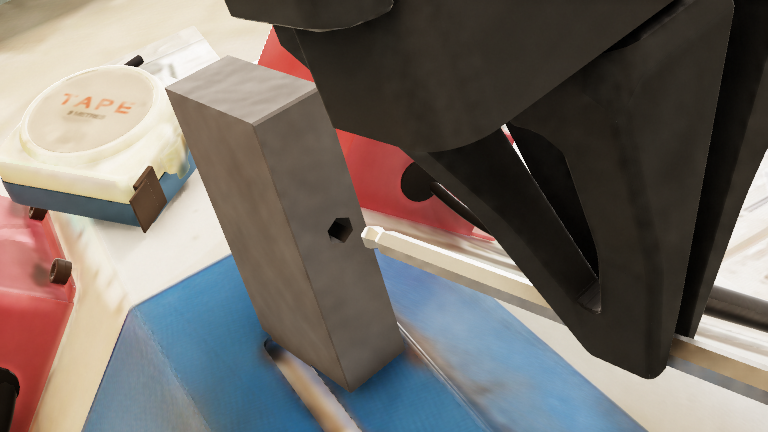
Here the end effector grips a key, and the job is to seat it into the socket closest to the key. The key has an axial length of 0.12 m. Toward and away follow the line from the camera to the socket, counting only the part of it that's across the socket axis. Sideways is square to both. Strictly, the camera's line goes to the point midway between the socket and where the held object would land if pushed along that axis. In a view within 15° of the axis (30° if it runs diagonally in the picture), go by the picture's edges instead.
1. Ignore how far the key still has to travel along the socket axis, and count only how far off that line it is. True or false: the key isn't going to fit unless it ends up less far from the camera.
False
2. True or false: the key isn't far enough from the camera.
True
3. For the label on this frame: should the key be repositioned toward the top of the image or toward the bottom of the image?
Bottom
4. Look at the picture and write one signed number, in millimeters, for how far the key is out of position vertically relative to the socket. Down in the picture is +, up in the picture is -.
-2 mm
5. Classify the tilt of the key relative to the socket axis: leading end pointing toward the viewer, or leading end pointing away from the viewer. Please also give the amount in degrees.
3° away
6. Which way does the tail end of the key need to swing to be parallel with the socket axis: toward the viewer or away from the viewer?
Away
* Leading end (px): [367, 234]
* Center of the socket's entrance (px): [340, 230]
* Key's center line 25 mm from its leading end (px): [437, 261]
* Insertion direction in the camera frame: [-0.60, -0.27, 0.75]
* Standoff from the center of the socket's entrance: 1.4 cm
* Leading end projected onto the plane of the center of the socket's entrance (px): [331, 217]
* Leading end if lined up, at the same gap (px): [376, 248]
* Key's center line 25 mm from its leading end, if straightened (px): [438, 269]
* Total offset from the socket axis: 0.5 cm
